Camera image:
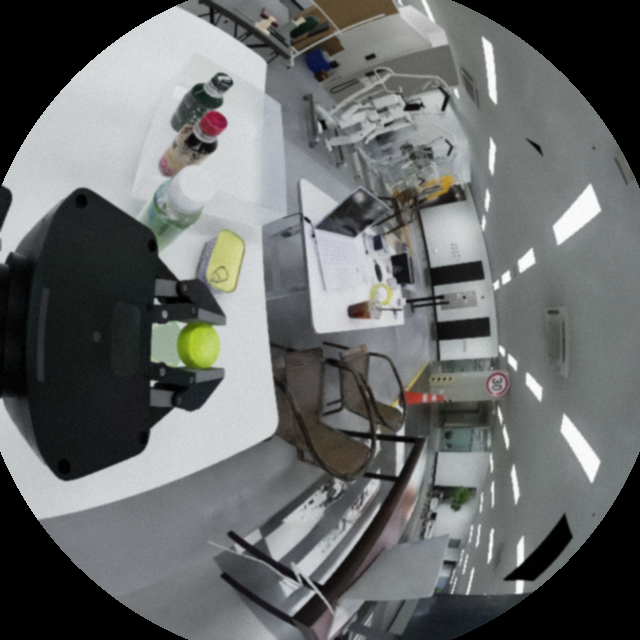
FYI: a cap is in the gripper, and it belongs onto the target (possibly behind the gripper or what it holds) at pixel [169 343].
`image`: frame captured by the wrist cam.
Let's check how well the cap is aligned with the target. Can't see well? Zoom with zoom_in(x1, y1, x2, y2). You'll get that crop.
zoom_in(140, 280, 260, 400)
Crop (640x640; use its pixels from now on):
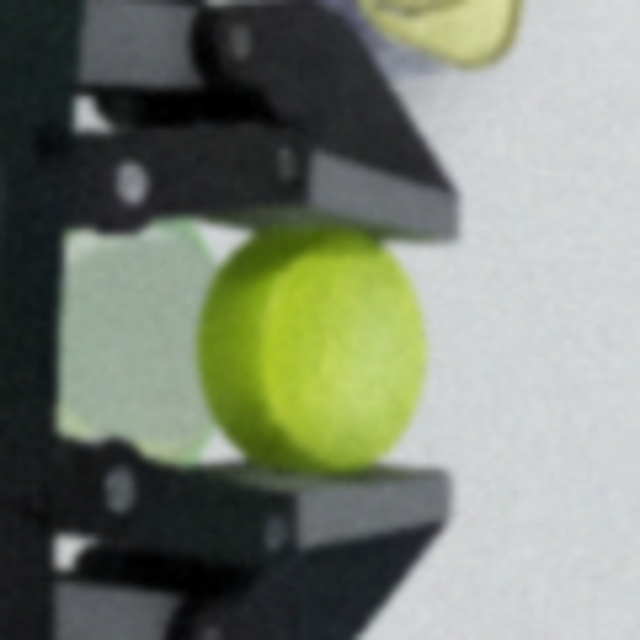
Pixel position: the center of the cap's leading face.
(290, 349)
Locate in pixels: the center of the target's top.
(157, 339)
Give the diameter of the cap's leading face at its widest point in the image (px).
245
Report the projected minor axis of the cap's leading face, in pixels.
177
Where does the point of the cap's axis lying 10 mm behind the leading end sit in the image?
(342, 350)
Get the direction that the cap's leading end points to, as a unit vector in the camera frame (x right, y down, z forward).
[-0.95, 0.05, 0.32]
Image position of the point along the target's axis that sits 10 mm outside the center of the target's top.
(184, 338)
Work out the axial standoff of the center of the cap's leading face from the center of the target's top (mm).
8.7
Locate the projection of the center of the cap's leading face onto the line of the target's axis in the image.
(180, 338)
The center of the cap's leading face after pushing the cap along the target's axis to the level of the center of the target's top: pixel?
(262, 349)
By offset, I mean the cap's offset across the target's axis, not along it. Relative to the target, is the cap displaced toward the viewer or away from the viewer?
Away from the viewer
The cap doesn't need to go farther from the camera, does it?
No, it doesn't.
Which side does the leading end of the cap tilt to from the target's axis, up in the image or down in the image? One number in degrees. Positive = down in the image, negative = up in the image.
-2
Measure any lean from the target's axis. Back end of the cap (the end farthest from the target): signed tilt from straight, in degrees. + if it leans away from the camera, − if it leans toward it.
15°
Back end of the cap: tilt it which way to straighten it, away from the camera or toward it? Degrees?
Toward the camera, 15°
